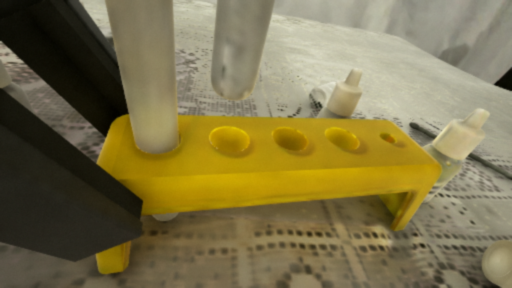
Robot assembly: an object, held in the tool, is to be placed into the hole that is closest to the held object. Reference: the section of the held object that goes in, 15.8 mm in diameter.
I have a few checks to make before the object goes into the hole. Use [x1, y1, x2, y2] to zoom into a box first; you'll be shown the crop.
[80, 0, 340, 260]
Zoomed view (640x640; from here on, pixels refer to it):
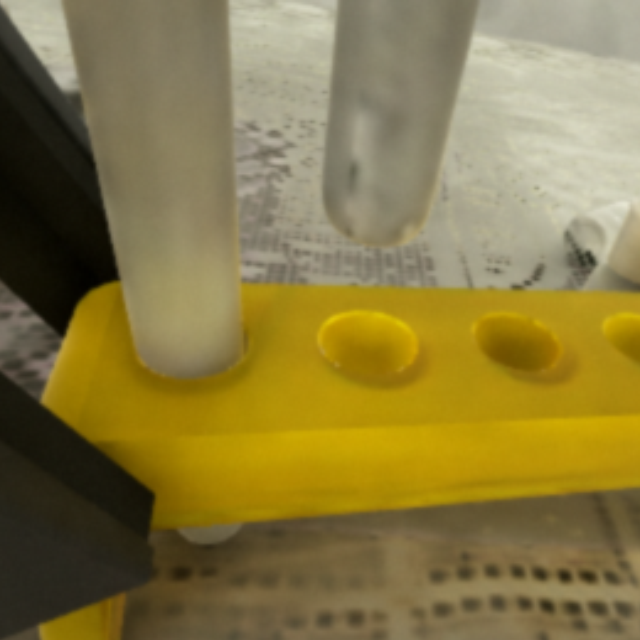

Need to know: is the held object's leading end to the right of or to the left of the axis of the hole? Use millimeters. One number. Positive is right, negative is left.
-1.8

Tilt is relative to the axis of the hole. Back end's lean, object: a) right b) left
a

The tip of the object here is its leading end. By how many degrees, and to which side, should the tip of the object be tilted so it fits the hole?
1.9° to the right

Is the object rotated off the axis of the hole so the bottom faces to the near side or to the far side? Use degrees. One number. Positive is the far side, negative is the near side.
-0.5

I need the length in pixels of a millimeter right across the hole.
6.0

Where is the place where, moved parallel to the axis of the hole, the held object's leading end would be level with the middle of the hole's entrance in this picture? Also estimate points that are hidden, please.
(359, 334)

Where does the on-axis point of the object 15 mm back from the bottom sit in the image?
(388, 128)

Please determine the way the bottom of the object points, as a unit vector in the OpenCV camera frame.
[-0.21, 0.76, 0.61]

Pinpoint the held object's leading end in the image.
(372, 230)

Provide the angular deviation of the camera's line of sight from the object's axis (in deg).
62.8

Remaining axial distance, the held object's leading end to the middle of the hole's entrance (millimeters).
19.7 mm

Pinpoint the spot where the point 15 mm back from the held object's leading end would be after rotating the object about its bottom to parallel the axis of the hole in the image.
(384, 128)

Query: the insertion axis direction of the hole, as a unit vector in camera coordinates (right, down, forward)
[-0.18, 0.76, 0.62]

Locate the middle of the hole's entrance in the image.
(368, 340)
